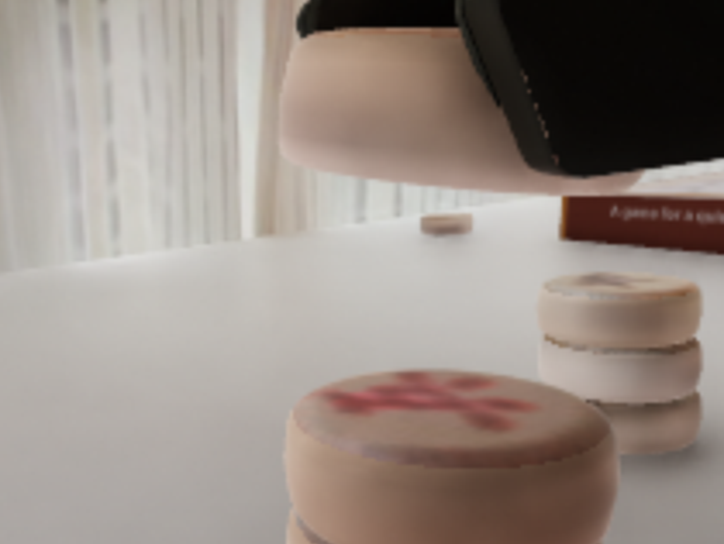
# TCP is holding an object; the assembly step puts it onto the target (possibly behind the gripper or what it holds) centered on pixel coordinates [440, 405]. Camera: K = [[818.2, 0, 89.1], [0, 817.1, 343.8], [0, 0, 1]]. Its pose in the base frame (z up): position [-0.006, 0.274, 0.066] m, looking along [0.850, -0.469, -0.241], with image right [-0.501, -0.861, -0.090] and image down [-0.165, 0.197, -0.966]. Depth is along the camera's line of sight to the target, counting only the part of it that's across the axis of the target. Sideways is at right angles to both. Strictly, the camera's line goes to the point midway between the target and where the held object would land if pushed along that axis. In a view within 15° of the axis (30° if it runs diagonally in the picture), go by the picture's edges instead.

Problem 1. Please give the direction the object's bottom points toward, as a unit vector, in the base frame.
[0.13, 0.10, -0.99]

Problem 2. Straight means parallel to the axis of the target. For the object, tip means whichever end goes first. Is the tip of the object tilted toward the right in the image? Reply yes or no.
no

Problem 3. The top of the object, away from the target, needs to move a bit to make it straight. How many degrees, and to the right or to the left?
9° to the left

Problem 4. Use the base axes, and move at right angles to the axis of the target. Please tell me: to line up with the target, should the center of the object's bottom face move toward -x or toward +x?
+x

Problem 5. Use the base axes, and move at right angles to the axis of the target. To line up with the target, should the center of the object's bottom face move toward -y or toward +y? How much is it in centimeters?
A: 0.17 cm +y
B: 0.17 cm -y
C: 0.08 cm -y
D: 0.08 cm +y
B

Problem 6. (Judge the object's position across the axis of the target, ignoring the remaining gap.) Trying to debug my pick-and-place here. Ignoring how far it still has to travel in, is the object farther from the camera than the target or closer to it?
Closer

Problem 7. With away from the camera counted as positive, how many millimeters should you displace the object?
2.1 mm

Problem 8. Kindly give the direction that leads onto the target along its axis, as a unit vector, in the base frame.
[0.00, 0.00, -1.00]
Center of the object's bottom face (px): (443, 176)
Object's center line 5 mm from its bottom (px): (456, 111)
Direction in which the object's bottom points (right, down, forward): [-0.06, 0.95, 0.30]
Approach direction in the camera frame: [0.09, 0.97, 0.24]
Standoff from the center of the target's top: 1.98 cm
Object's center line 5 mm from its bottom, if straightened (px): (444, 111)
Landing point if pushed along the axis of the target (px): (440, 413)
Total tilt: 10 degrees
